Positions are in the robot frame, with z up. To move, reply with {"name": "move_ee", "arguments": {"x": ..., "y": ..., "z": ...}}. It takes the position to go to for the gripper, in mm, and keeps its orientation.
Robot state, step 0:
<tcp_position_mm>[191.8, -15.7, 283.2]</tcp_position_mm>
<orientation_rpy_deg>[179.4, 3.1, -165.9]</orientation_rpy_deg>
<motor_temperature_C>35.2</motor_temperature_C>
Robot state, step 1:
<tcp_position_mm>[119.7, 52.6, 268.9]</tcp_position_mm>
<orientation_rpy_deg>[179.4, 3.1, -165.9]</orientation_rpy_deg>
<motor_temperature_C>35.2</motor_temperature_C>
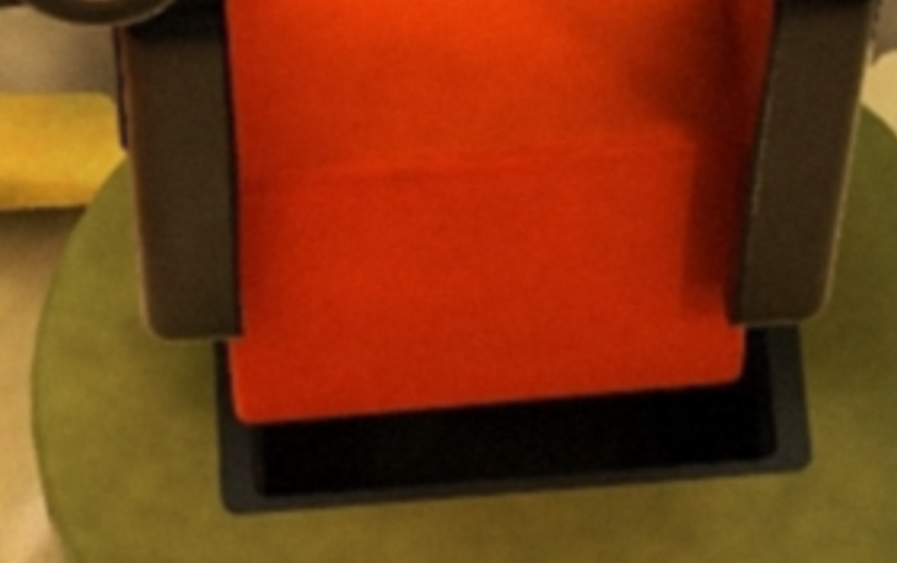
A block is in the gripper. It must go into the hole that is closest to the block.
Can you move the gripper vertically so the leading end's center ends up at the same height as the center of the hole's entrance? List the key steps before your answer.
Now at [119.7, 52.6, 268.9]
Move by [0.0, 0.0, -5.0]
x: 119.7 + 0.0 = 119.7
y: 52.6 + 0.0 = 52.6
z: 268.9 - 5.0 = 263.9
Final answer: {"name": "move_ee", "arguments": {"x": 119.7, "y": 52.6, "z": 263.9}}

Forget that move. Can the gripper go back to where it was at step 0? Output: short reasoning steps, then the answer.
Now at [119.7, 52.6, 268.9]
Move by [72.1, -68.3, 14.3]
x: 119.7 + 72.1 = 191.8
y: 52.6 - 68.3 = -15.7
z: 268.9 + 14.3 = 283.2
Final answer: {"name": "move_ee", "arguments": {"x": 191.8, "y": -15.7, "z": 283.2}}

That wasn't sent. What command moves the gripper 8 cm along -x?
{"name": "move_ee", "arguments": {"x": 39.7, "y": 52.6, "z": 268.9}}
